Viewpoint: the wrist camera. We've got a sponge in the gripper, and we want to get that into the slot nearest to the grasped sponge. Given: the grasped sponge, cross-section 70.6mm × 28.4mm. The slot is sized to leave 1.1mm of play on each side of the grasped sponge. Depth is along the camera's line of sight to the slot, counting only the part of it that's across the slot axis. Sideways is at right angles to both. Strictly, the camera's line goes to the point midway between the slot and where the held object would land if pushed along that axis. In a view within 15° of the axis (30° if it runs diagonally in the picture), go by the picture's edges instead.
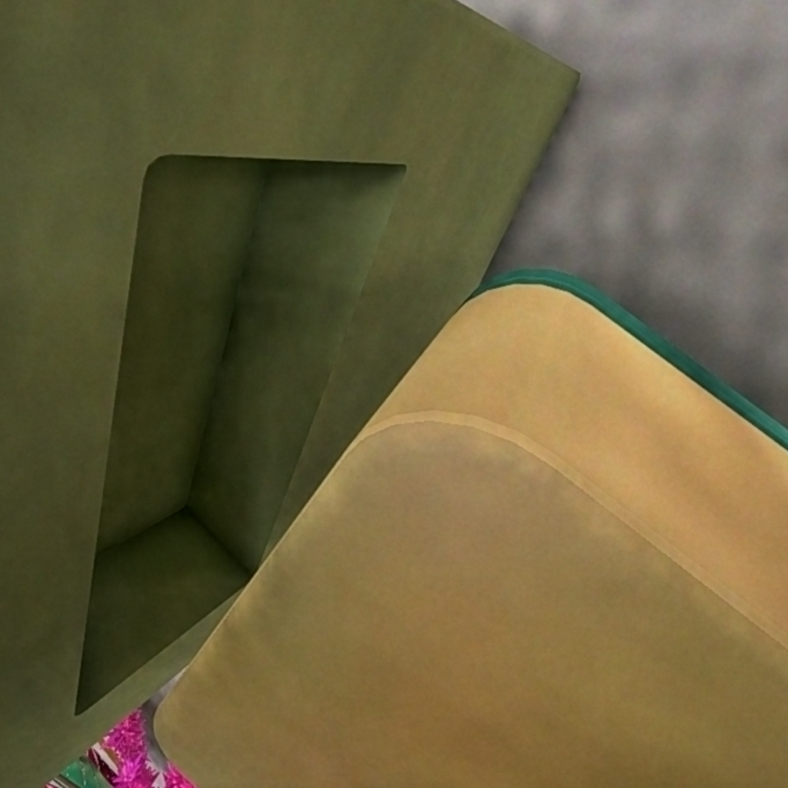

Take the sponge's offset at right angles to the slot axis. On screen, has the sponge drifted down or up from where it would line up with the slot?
Up
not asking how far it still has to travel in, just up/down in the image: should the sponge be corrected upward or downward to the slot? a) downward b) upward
a
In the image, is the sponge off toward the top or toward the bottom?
Top
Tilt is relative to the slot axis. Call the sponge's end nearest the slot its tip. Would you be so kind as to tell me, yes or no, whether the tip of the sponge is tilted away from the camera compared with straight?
No
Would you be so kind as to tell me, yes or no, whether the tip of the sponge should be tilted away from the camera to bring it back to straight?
Yes
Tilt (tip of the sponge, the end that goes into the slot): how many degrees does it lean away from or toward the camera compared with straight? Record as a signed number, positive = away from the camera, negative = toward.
-16°
